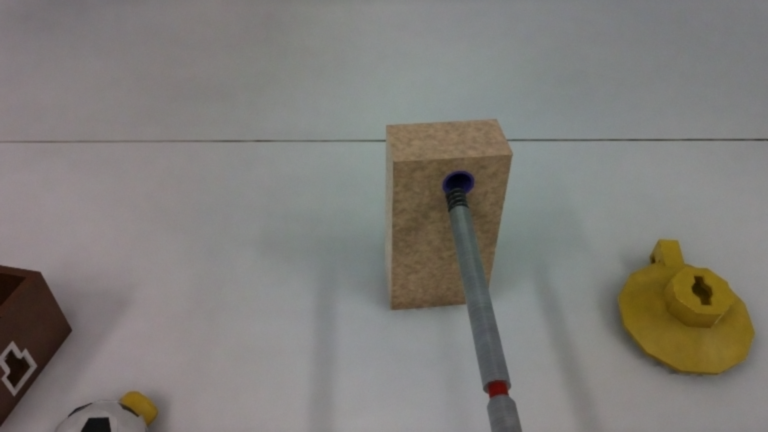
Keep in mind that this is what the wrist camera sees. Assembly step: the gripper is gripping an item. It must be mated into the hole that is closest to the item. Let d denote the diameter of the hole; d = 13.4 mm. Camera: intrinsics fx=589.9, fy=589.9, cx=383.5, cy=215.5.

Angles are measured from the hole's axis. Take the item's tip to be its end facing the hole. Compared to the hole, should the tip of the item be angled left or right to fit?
Left.
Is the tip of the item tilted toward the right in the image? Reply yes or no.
yes
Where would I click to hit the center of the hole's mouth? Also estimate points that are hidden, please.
(458, 184)
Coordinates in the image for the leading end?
(454, 191)
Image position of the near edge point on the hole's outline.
(455, 174)
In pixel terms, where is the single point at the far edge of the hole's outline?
(461, 193)
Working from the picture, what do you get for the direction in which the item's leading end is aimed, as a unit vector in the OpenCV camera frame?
[-0.05, -0.66, 0.75]
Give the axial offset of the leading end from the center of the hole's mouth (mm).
4.7
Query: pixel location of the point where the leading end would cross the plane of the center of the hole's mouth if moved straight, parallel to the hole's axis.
(452, 185)
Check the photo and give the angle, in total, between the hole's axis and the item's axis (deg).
4
